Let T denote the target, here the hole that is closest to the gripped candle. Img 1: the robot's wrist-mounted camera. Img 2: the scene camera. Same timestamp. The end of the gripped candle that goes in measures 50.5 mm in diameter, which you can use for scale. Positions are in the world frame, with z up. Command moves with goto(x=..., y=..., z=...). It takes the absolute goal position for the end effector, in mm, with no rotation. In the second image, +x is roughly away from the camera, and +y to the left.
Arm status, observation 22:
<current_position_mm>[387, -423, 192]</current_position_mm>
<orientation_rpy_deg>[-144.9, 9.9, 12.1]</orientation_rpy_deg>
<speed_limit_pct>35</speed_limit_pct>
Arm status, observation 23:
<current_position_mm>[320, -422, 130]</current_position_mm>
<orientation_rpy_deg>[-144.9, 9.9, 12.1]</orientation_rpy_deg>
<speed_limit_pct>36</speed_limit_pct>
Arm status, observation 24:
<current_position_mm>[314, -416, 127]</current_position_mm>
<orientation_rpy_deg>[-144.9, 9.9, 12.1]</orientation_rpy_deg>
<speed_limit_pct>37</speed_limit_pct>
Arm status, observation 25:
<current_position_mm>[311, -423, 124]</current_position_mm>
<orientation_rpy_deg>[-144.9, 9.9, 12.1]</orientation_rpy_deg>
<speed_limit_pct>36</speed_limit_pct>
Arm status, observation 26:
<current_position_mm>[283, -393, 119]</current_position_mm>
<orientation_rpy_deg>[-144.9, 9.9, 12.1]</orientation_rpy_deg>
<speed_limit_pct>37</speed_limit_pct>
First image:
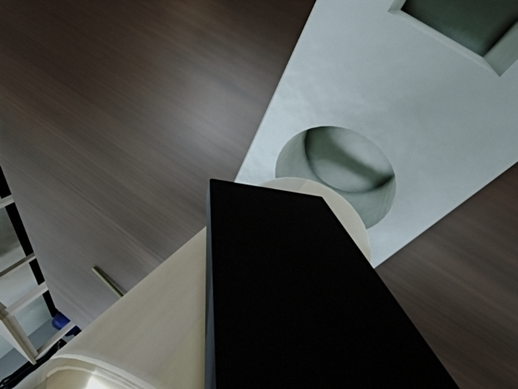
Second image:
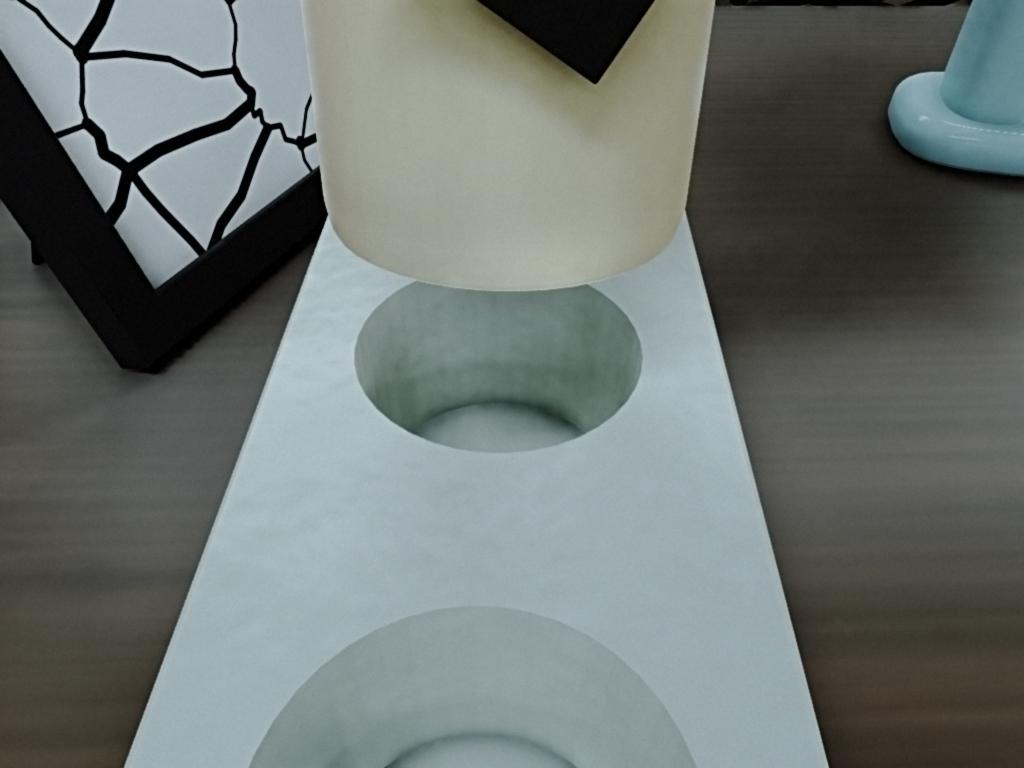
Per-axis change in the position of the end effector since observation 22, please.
[-104, 30, -73]
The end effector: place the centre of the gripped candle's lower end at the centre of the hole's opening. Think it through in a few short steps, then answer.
Now at [283, -393, 119]
Move by [8, 1, -31]
x: 283 + 8 = 291
y: -393 + 1 = -392
z: 119 - 31 = 88
So: goto(x=291, y=-392, z=88)
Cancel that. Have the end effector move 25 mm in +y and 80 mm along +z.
goto(x=283, y=-368, z=199)
